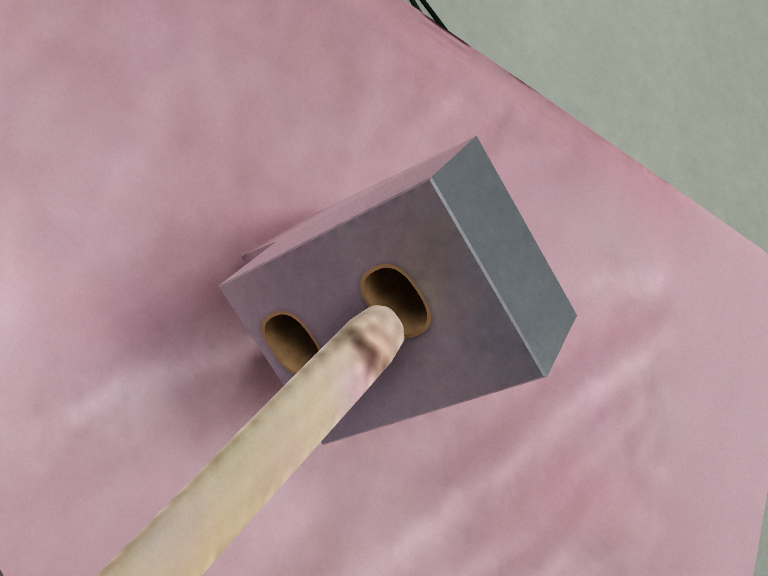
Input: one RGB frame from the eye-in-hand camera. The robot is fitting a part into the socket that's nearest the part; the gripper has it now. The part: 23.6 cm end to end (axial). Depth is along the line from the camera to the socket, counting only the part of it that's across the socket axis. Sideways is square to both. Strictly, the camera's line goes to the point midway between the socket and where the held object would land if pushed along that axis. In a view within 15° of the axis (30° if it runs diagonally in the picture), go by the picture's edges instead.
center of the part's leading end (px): [390, 319]
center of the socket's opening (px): [395, 301]
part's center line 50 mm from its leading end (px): [264, 453]
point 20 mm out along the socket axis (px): [361, 340]
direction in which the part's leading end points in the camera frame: [0.56, -0.57, 0.61]
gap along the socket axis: 2.4 mm
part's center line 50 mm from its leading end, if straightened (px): [293, 432]
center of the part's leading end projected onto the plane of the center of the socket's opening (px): [394, 314]

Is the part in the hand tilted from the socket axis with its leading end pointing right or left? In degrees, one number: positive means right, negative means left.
2

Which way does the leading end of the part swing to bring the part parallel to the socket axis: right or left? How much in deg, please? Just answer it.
left, 2°

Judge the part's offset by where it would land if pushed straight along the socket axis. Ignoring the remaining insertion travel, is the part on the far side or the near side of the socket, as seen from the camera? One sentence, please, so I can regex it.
It is on the far side.

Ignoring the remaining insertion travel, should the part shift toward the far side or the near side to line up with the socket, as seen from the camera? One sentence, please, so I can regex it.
It should shift toward the near side.

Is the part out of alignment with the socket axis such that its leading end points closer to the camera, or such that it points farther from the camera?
closer

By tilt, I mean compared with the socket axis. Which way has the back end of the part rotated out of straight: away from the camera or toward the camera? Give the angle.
Away from the camera, 15°
